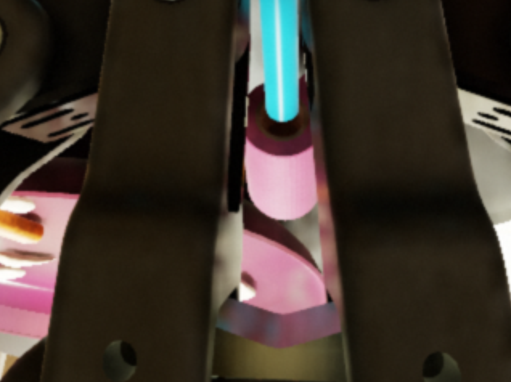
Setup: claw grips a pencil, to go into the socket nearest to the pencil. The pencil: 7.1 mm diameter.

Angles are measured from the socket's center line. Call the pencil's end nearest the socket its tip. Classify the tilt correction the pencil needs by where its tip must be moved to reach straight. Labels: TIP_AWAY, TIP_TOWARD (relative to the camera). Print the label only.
TIP_AWAY
